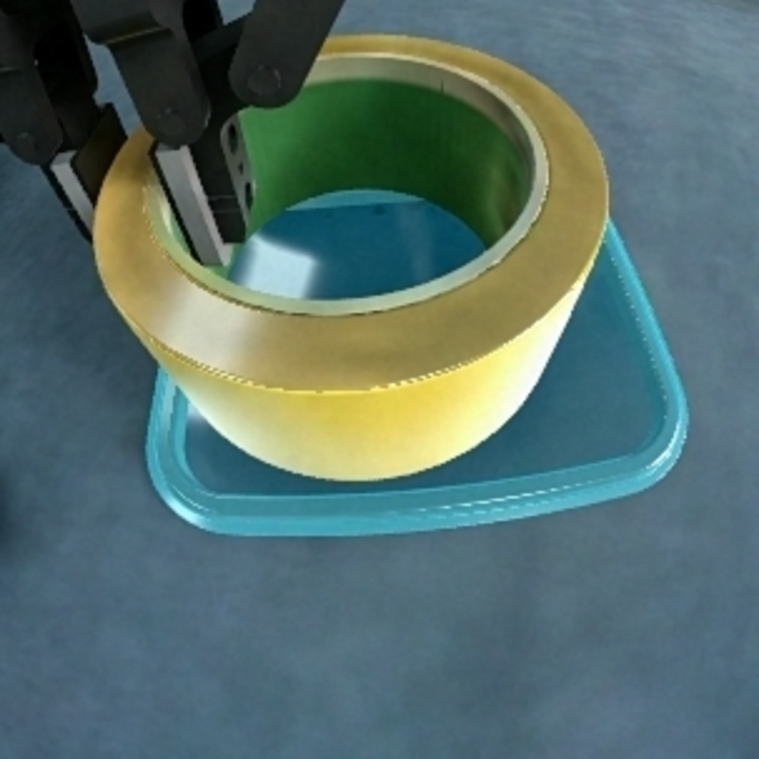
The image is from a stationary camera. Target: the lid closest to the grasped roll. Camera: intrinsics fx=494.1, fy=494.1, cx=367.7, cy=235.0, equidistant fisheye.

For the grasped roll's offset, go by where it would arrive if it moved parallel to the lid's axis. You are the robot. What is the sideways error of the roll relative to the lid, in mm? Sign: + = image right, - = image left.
-14.7 mm

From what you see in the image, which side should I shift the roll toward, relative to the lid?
The right

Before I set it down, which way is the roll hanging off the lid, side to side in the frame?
Left

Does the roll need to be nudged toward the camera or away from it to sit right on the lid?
Toward it
